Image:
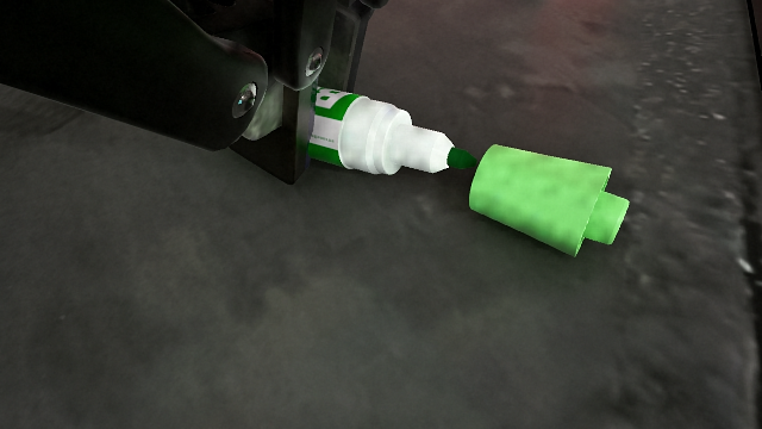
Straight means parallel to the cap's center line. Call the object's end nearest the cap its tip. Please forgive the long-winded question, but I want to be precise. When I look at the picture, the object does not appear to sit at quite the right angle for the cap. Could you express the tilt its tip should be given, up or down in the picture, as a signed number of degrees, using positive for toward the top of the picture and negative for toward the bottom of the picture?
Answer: -4°
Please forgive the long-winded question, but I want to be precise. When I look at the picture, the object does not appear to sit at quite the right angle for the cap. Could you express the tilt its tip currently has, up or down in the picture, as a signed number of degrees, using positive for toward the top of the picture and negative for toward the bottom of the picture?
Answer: +4°
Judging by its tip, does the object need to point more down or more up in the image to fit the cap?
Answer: down
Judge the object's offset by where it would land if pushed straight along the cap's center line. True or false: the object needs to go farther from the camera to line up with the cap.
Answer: True
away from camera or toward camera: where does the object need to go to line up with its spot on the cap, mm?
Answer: away from camera, 2.5 mm
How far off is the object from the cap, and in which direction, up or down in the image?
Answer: 2.4 mm up
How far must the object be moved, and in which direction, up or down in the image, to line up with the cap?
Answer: 2.4 mm down
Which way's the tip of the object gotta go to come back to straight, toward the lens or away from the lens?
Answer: Toward
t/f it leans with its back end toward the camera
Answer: true
